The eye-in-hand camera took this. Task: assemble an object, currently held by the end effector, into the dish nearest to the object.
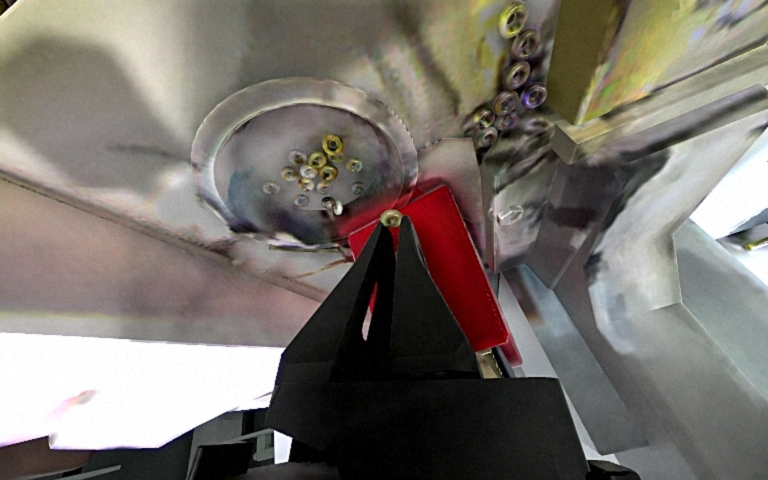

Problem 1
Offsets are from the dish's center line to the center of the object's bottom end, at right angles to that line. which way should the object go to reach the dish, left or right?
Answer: left
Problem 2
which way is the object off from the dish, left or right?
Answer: right
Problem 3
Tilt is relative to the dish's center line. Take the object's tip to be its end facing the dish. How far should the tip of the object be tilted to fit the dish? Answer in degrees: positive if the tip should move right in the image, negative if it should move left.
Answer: -13°
